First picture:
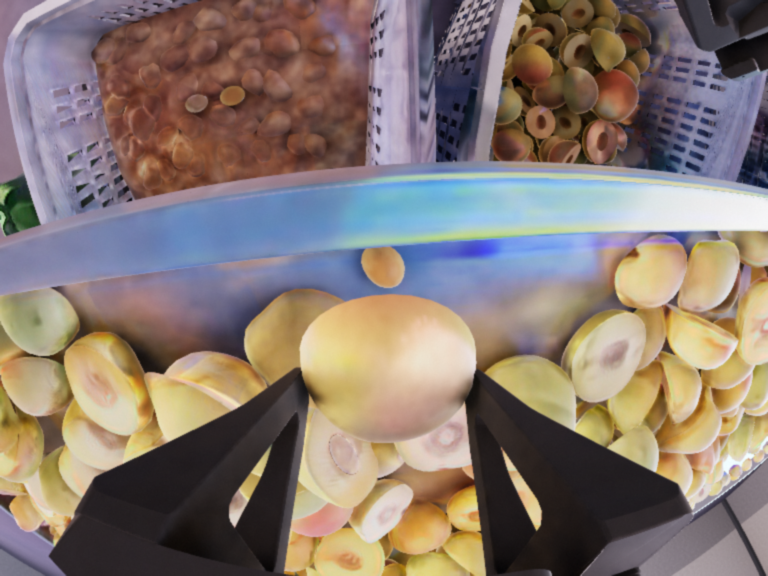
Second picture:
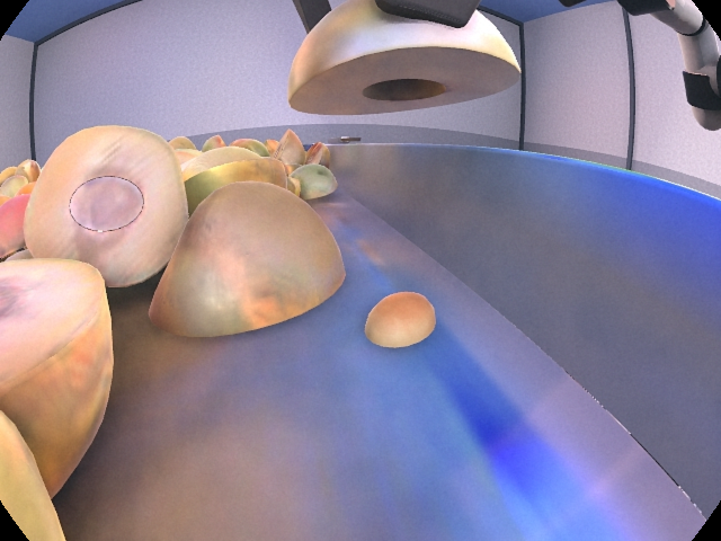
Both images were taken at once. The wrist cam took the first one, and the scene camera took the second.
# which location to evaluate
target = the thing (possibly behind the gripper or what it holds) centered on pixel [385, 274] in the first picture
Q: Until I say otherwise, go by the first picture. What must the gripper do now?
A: Tilt the held object's rear end 8 degrees right and 6 degrees toward the camera, pivoting on its leading end. Move the held object 5.2 mm right. Then slide it straight on.
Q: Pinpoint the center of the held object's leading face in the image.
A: x=388, y=360
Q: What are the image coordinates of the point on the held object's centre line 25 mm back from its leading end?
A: x=389, y=429
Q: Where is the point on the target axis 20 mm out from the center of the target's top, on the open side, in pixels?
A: x=391, y=300
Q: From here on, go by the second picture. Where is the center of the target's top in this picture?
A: x=404, y=297
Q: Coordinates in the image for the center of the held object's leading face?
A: x=405, y=91
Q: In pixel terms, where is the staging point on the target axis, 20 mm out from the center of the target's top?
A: x=409, y=225
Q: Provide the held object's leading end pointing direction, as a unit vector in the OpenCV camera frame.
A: [0.15, 0.93, 0.32]
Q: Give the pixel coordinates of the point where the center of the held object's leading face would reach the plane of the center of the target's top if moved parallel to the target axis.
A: x=397, y=288
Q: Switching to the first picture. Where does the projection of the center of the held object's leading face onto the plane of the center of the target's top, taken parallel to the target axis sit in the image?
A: x=373, y=275
